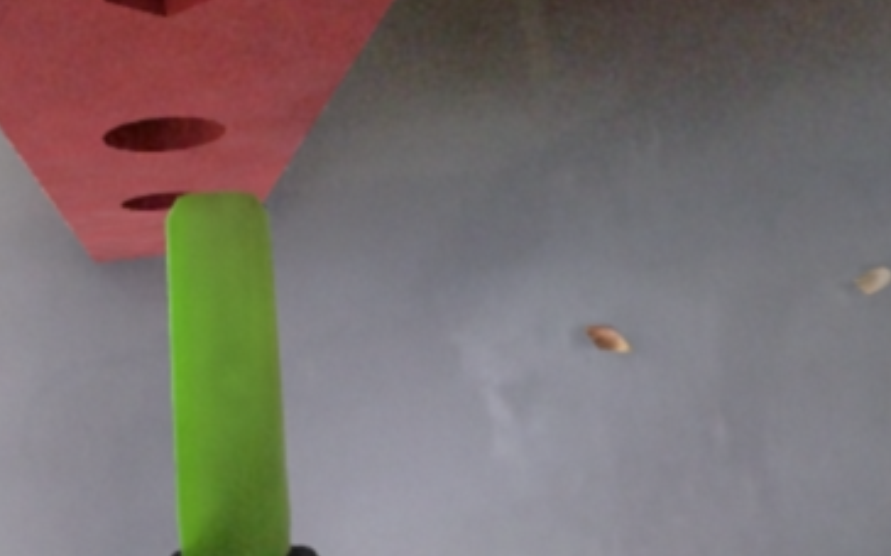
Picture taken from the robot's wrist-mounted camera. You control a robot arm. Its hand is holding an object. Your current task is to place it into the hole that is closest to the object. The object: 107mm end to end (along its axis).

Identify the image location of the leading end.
(217, 196)
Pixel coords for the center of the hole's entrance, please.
(165, 135)
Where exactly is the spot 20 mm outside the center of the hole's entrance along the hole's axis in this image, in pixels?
(181, 254)
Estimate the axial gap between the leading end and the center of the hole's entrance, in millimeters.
14 mm
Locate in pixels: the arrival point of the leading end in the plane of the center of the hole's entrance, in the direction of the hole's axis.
(204, 106)
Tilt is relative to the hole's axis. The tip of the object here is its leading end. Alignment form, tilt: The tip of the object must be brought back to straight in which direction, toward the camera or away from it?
The tip must be brought back 5.1° away from the camera.
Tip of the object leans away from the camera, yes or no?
No
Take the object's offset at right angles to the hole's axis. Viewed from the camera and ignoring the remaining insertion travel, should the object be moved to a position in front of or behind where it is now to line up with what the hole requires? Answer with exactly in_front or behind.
behind
